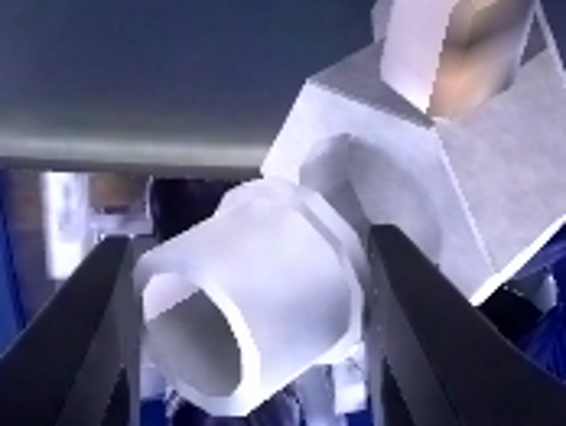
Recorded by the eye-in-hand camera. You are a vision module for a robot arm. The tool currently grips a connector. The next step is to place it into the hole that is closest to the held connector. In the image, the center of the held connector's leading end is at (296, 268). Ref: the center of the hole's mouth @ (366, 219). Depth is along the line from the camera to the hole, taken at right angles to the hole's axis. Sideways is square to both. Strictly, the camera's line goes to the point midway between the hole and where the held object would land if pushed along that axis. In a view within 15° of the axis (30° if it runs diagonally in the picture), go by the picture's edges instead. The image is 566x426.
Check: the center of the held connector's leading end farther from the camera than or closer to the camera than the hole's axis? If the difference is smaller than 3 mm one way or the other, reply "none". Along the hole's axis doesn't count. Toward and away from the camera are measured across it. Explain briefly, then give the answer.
Leading end at (296, 268), hole at (366, 219)
Gap along the axis ≈ 17.0 mm
Pushed straight in, it lands at (388, 205)
Its miss has a component of 26.1 px closer to the camera
Scale that way ≈ 4.94 px/mm
Offset = 26.1 / 4.94 = 5.3 mm
So: Closer
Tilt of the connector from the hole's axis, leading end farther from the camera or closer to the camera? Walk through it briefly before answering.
If it were straight, the connector would be seen about 56° from end-on
It's seen about 51° from end-on
Its back end leans 56 - 51 = 5° closer to the camera, so its leading end points farther from the camera
So: Farther
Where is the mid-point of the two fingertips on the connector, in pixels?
(251, 271)
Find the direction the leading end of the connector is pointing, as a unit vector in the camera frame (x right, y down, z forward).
[0.70, -0.25, 0.67]
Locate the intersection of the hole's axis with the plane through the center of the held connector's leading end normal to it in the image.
(275, 281)
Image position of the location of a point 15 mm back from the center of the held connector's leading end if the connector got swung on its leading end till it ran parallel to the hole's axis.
(201, 331)
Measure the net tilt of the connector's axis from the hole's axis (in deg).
5°
